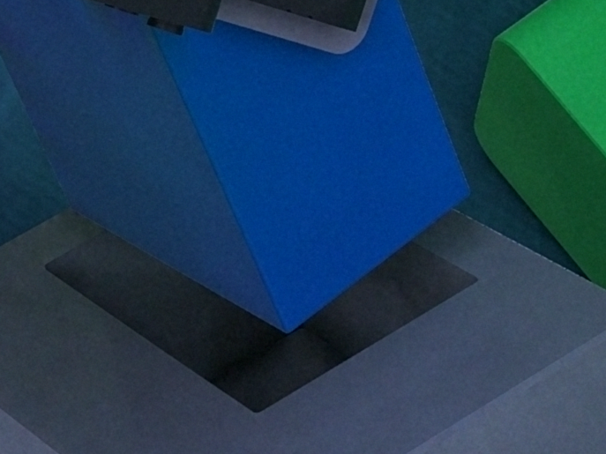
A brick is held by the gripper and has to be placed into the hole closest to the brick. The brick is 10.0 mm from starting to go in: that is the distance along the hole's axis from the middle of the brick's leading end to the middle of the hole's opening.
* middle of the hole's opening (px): [251, 272]
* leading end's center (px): [263, 202]
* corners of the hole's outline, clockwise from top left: [39, 266], [247, 149], [480, 279], [256, 414]
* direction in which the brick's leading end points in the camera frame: [0.35, 0.78, 0.52]
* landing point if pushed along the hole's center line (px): [279, 253]

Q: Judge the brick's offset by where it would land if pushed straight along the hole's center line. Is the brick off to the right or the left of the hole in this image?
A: The right

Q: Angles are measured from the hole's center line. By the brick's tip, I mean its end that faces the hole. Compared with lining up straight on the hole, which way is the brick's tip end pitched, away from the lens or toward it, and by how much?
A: Away from the lens, 3°

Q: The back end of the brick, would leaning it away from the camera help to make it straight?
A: Yes

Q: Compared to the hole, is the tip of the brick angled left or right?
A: Right.

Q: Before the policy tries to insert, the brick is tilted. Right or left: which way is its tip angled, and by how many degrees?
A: Right, 5 degrees

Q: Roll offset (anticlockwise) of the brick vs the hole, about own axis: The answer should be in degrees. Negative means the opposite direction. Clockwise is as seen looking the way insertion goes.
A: 2

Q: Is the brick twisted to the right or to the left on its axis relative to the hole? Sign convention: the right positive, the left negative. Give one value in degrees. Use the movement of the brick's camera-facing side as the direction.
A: 2

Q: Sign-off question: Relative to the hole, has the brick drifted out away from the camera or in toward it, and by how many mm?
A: Out away from the camera, 3 mm

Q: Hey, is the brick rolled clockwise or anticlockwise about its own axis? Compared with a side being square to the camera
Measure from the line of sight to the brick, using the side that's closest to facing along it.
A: anticlockwise
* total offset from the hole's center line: 6 mm
